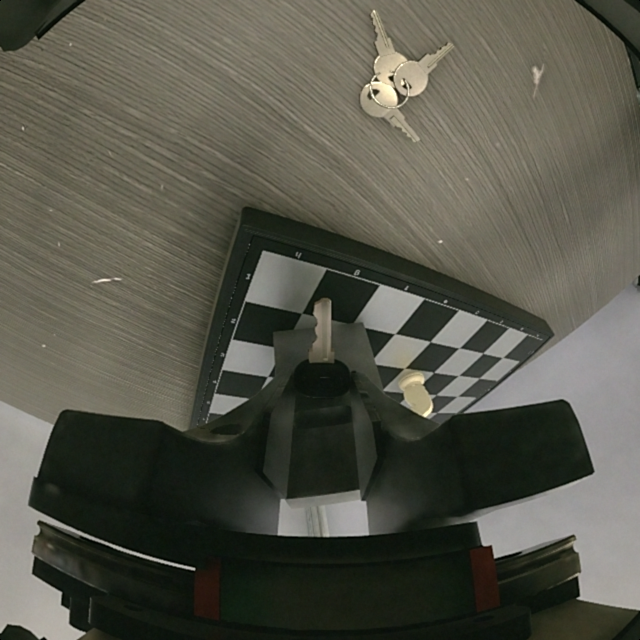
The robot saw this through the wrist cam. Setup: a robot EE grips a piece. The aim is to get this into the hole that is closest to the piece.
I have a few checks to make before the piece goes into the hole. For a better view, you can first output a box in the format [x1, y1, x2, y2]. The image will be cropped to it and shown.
[230, 260, 440, 470]
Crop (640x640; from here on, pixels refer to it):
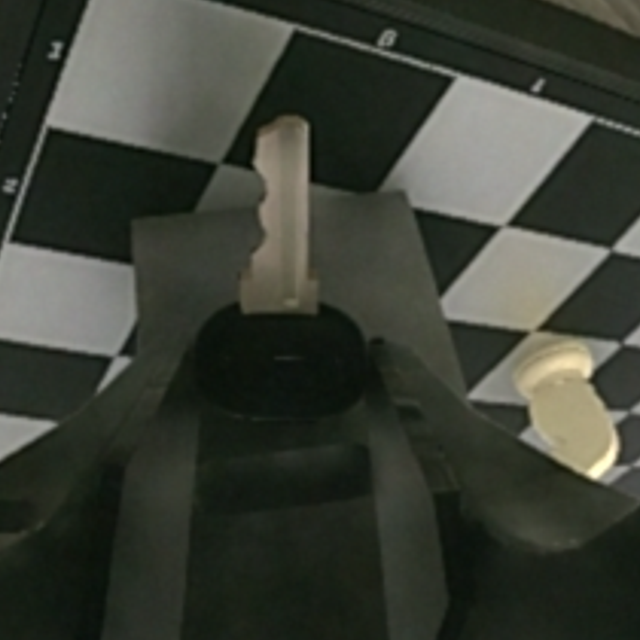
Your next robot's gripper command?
Roll the piece 10° counterclockwise, as seen from its back end. Shift the piece 8 mm closer to the camera. Then guide it straight in.
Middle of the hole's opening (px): (284, 479)
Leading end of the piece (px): (281, 412)
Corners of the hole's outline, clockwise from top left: (188, 462), (371, 439), (383, 494), (193, 518)
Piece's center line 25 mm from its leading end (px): (280, 323)
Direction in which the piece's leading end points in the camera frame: [0.02, 0.71, 0.71]
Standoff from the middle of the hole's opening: 9 mm
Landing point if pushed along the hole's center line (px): (282, 438)
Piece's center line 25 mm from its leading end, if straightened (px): (280, 327)
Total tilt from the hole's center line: 2°
